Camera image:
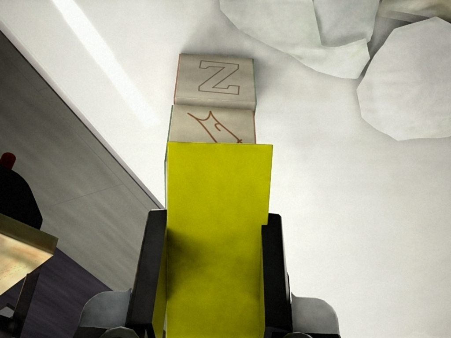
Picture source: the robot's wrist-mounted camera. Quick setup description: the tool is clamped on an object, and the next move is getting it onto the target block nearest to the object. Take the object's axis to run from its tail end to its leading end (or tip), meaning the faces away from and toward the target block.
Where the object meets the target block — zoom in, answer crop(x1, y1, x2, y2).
crop(50, 98, 290, 338)
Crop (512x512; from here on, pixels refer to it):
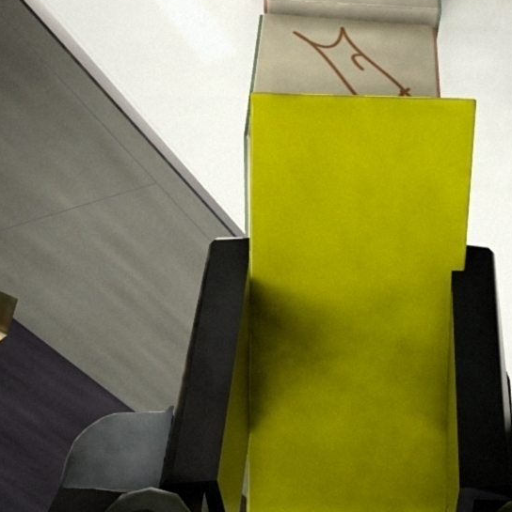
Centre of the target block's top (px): (338, 204)
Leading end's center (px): (357, 259)
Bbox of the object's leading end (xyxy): [250, 89, 476, 390]
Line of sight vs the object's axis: 44 degrees
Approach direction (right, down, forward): [0.00, -0.74, 0.68]
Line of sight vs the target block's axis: 51 degrees
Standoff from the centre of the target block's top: 12.6 mm
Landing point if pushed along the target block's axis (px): (358, 196)

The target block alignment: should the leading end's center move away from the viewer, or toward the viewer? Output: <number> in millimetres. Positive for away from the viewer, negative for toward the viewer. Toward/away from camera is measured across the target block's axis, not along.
+2.2

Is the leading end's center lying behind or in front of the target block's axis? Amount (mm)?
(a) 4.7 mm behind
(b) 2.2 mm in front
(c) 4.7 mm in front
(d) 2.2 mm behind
b

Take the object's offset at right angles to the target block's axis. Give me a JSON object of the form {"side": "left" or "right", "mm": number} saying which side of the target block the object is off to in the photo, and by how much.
{"side": "right", "mm": 3.3}

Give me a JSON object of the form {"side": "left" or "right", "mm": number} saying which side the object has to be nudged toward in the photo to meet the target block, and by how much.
{"side": "left", "mm": 3.3}

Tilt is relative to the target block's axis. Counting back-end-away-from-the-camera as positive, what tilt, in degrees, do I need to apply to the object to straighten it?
10 degrees

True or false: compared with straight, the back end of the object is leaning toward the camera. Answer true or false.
true

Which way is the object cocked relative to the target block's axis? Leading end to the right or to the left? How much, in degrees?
1 degree right

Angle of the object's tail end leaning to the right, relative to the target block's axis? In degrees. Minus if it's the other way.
-1

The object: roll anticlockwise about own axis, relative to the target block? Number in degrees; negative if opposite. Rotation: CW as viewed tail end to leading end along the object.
+3

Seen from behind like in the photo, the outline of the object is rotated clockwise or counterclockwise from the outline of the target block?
counterclockwise

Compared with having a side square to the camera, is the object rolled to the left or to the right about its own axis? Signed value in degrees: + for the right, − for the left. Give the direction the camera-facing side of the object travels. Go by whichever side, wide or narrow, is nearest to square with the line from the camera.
0
